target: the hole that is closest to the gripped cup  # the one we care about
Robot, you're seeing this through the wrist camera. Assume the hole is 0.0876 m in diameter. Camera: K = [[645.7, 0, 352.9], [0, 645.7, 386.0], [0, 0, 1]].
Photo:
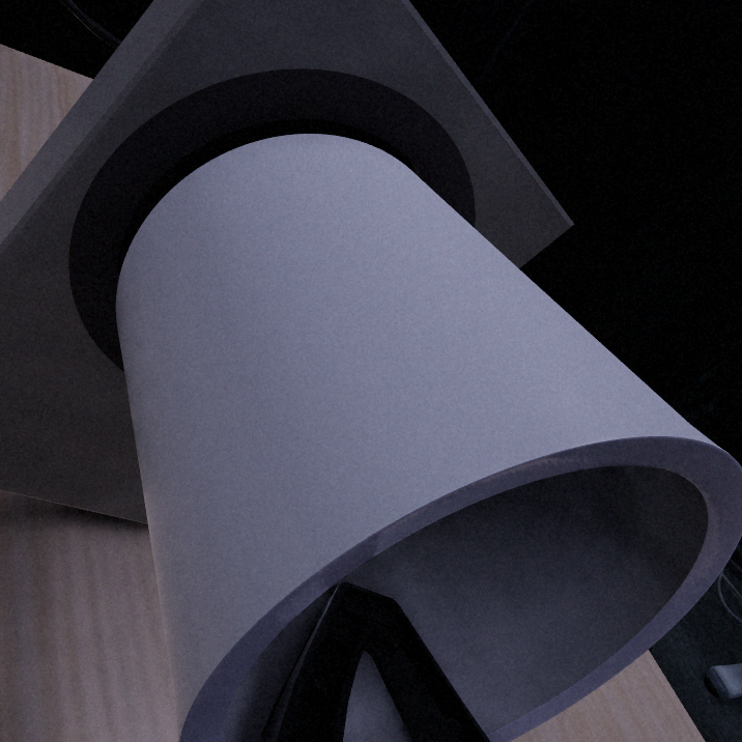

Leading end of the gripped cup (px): (296, 305)
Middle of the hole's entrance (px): (288, 275)
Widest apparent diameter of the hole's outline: 328 px
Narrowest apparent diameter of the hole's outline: 258 px
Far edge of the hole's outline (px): (324, 373)
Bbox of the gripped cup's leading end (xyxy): [115, 133, 449, 432]
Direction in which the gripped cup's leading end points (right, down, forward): [-0.35, -0.62, 0.70]
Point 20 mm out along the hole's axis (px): (306, 325)
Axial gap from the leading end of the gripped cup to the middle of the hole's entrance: 19.4 mm
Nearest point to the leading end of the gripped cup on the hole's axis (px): (306, 323)
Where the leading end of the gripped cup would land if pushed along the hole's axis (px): (278, 257)
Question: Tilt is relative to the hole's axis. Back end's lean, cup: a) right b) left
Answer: a
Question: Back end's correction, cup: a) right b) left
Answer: b
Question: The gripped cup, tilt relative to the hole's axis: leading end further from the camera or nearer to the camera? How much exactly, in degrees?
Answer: Further, 7°
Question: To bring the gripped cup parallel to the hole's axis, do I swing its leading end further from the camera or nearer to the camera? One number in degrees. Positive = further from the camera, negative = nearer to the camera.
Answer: -7
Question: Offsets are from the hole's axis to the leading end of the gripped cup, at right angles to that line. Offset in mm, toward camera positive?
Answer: 6.9 mm
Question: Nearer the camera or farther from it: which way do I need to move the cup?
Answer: Farther from it.
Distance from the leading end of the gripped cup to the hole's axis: 7.0 mm
